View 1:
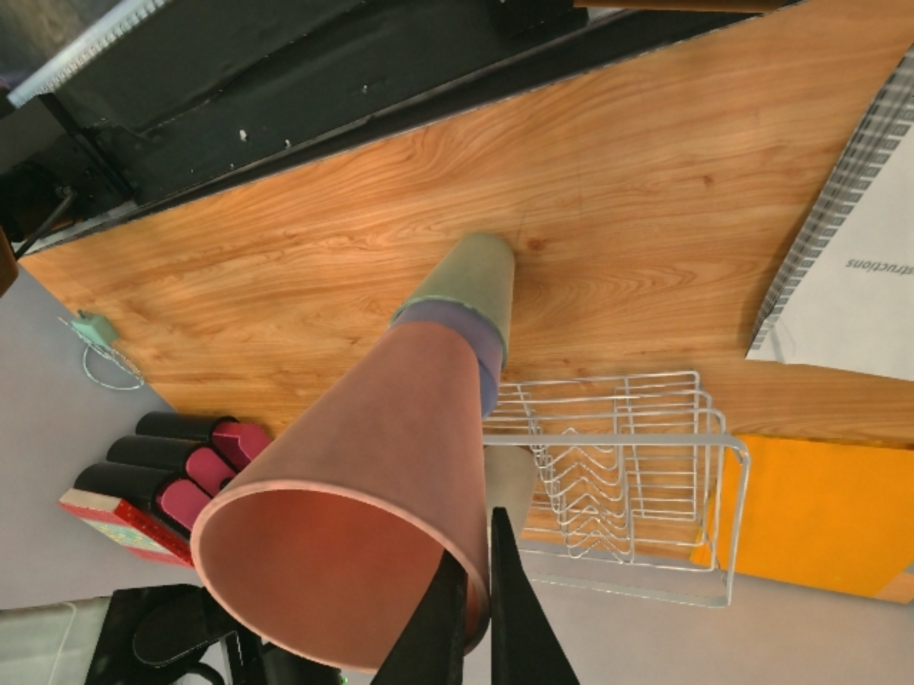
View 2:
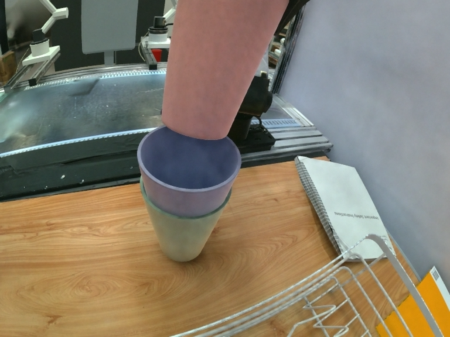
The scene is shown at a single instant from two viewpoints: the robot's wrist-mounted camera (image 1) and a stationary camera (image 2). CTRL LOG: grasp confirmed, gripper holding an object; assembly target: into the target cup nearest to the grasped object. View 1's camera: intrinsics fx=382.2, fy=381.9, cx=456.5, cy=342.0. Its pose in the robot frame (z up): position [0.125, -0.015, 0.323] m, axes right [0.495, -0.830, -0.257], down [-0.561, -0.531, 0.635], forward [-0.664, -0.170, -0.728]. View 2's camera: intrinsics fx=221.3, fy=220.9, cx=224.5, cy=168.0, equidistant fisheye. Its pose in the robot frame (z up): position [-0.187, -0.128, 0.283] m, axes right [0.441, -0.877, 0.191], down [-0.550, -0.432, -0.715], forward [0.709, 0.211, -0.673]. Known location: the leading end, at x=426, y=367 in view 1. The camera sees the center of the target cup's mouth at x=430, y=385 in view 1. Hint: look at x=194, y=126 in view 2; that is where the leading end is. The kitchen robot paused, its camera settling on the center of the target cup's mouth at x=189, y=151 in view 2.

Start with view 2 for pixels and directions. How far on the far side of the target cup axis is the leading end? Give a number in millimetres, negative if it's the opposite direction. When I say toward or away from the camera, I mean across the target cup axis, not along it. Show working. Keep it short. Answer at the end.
View 2: leading end at x=194, y=126, target cup at x=189, y=151
View 1: leading end at x=426, y=367, target cup at x=430, y=385
Let g be the gap along the axis, d the offset away from view 2's camera, and s the offset to the right in view 2
s ≈ 1.2 mm
In view 2 it looks 22.7 mm out along the axis: 0.77 g + 0.64 d = 22.7
In view 1 it looks -8.7 mm out along the axis: 0.77 g - 0.61 d - 0.18 s = -8.7
Solving: g = 8.7 mm, d = 24.9 mm
=> 24.9
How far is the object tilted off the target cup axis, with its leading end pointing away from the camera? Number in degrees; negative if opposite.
-14
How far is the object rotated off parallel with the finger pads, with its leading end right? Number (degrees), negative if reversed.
3
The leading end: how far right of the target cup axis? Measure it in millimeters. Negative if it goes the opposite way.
1.2
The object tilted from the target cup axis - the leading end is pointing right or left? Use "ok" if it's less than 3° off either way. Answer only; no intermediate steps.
left
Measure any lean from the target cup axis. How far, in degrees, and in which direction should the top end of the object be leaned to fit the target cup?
7° to the left
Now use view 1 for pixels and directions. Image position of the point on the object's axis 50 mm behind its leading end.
x=405, y=421
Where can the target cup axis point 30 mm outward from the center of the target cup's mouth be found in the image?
x=414, y=421
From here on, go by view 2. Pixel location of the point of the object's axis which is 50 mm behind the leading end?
x=209, y=72
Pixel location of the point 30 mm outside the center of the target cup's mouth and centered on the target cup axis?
x=193, y=120
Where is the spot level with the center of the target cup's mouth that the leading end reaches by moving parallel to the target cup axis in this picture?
x=193, y=134
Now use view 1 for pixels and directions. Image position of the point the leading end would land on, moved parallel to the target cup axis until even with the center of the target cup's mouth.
x=431, y=357
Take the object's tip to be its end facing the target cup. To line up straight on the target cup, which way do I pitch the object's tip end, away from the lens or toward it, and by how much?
Toward the lens, 16°
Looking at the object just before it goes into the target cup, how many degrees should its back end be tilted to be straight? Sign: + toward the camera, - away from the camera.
-16°
